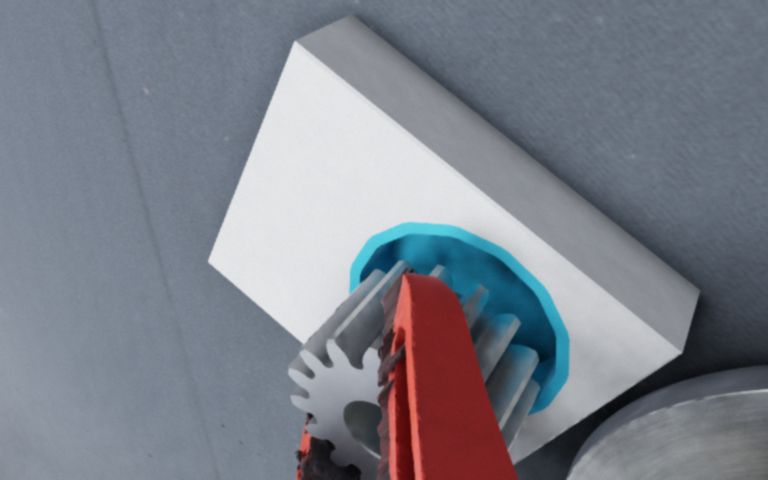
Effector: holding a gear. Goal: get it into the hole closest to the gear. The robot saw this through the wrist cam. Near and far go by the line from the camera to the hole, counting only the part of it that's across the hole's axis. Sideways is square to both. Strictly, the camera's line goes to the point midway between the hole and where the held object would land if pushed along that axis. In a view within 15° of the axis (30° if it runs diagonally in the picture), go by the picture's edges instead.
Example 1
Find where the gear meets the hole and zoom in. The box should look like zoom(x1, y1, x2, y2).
zoom(290, 90, 680, 480)
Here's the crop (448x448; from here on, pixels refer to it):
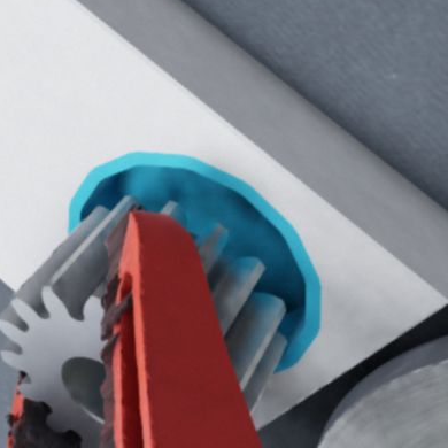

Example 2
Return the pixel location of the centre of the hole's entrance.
(184, 273)

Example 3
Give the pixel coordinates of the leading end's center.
(176, 292)

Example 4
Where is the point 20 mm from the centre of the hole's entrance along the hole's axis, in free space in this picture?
(132, 345)

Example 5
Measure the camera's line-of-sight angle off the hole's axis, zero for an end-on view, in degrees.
46

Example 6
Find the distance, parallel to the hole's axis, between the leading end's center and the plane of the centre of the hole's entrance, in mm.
3.2 mm

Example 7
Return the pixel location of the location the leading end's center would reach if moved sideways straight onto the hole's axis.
(176, 283)

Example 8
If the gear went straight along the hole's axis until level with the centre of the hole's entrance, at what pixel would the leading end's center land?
(183, 281)

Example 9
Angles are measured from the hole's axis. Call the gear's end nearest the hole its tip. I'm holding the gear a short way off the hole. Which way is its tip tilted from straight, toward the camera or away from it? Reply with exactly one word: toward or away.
toward

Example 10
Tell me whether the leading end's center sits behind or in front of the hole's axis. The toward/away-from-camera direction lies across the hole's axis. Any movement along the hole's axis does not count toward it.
Behind

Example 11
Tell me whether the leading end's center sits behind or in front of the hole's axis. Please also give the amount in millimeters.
1.9 mm behind
